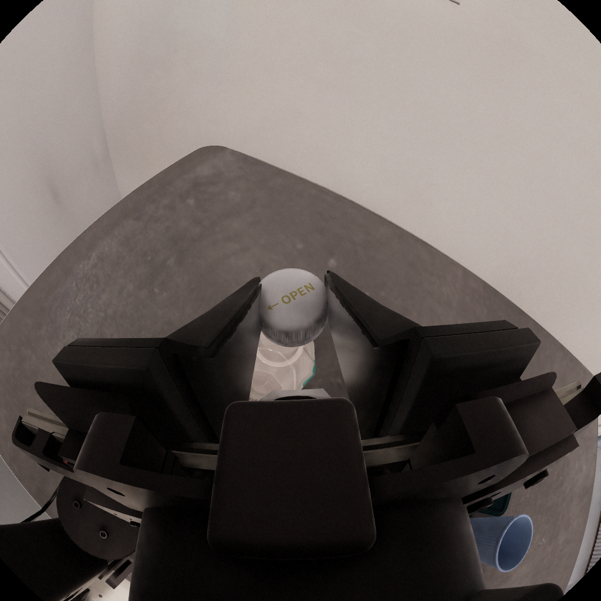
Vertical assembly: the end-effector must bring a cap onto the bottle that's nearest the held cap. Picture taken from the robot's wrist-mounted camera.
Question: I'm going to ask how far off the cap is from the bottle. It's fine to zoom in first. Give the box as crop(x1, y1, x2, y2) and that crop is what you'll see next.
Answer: crop(250, 280, 400, 430)
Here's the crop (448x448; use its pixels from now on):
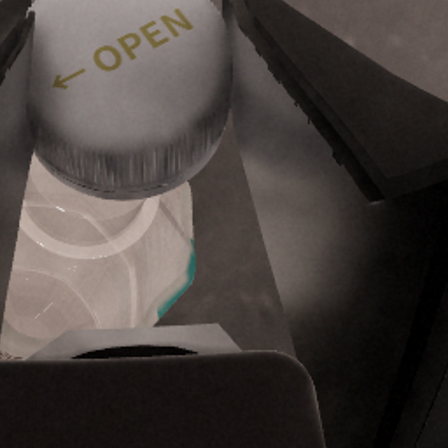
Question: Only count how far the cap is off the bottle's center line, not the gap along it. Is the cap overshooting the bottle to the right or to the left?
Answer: right
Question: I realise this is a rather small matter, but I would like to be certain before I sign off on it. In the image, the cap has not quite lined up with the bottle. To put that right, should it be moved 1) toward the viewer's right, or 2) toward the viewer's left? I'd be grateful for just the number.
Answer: 2
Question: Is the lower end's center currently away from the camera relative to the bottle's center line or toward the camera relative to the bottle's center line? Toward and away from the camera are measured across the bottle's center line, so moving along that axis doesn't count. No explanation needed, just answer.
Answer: toward
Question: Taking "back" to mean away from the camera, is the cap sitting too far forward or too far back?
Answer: too far forward
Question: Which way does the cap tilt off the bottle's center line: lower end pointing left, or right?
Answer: right
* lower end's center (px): (124, 106)
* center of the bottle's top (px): (93, 156)
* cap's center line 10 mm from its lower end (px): (121, 70)
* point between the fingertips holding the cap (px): (121, 23)
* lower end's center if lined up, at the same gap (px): (123, 73)
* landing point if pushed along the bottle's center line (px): (94, 184)
